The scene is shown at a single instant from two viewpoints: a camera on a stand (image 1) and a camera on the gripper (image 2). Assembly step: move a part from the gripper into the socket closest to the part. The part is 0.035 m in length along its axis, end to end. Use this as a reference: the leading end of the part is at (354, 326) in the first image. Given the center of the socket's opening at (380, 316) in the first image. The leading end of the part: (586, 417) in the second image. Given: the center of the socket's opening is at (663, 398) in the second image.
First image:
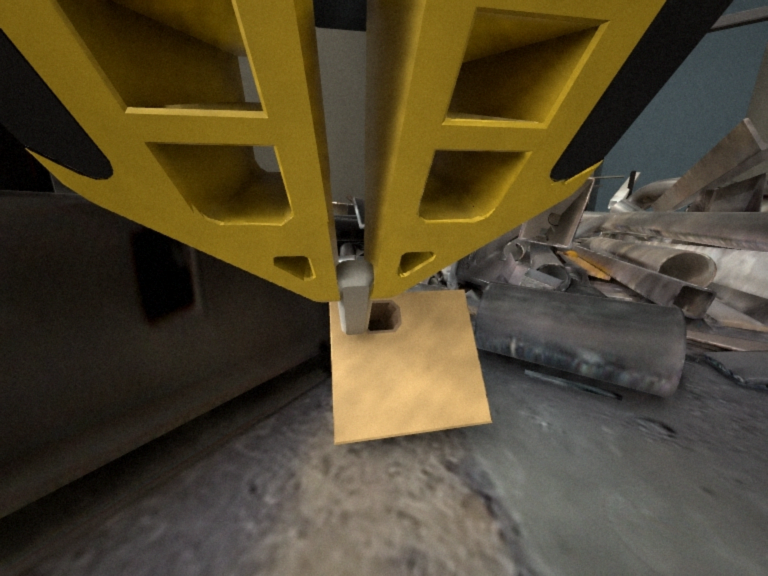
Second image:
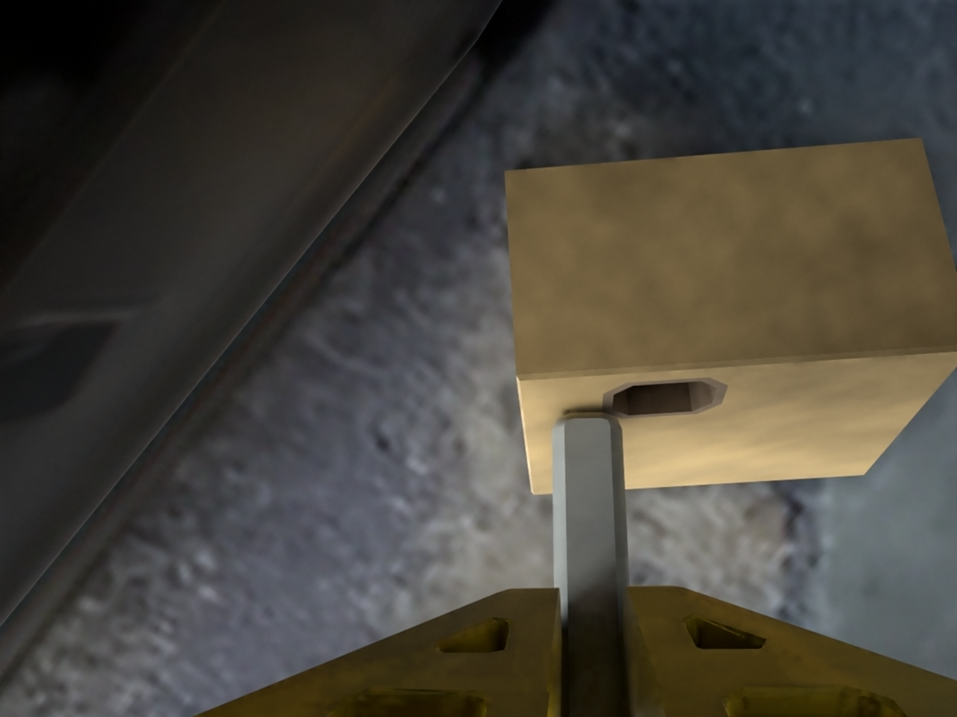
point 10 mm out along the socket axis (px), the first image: (386, 306)
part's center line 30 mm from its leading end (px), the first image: (354, 281)
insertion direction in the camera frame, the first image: [-0.16, 0.35, 0.92]
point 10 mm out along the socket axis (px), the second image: (674, 493)
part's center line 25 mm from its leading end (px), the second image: (593, 660)
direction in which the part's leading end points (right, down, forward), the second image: [0.02, -0.88, 0.47]
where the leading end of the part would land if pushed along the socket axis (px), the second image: (585, 413)
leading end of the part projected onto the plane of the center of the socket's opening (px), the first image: (354, 327)
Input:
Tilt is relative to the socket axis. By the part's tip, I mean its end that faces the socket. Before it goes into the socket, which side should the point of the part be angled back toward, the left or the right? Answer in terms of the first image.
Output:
It should be angled back toward the left.
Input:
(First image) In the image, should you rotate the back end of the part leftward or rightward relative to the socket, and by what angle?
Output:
Rightward, 3.4°
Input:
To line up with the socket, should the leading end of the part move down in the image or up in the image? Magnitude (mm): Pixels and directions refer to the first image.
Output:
up, 4 mm
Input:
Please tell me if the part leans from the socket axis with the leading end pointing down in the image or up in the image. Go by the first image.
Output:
down
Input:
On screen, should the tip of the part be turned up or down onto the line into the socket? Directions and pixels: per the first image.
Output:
up
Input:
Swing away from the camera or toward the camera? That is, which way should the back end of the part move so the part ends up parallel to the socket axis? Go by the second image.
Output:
away
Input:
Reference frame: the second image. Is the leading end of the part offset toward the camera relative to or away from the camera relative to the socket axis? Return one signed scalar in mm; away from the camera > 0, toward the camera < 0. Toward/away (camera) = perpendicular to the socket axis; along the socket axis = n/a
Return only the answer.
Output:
2
